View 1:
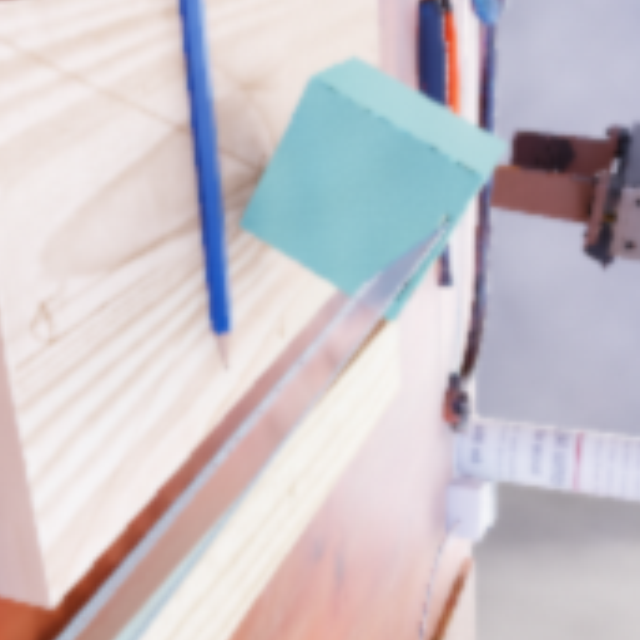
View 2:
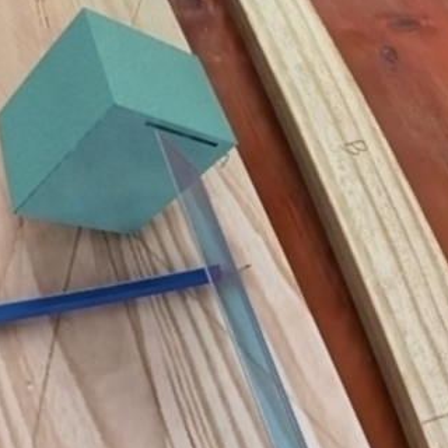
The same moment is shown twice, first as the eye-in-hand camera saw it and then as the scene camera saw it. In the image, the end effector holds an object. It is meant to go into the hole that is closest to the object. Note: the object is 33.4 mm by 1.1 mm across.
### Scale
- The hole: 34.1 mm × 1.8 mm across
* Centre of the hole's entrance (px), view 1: x=421, y=258
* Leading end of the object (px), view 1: x=406, y=253
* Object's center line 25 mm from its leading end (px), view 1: x=384, y=280
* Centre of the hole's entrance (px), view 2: x=183, y=134
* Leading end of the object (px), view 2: x=177, y=151
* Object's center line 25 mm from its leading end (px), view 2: x=201, y=214
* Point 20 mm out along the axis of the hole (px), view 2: x=203, y=183
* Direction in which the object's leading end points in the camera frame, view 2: [-0.31, -0.77, 0.56]
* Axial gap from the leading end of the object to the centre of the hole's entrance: 0.0038 m
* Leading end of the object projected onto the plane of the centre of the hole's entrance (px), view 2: x=174, y=142
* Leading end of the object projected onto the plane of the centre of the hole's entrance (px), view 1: x=409, y=249
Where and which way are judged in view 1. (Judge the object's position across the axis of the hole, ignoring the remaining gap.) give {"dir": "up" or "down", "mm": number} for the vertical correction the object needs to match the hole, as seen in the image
{"dir": "down", "mm": 2.2}
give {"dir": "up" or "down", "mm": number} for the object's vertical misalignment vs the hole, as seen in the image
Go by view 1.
{"dir": "up", "mm": 2.2}
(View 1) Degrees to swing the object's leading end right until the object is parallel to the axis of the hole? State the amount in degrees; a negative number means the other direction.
0
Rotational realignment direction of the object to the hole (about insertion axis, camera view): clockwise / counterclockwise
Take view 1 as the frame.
counterclockwise
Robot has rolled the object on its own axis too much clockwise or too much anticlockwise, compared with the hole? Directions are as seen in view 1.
clockwise
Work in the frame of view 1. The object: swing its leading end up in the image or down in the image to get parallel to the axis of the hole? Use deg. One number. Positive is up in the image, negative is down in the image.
+1
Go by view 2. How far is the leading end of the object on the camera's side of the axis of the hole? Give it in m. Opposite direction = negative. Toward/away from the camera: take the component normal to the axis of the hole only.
-0.0023
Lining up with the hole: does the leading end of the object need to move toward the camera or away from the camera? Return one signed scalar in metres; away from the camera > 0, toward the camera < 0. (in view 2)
-0.0023
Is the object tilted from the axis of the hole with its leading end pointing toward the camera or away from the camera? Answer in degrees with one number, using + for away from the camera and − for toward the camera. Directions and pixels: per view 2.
0
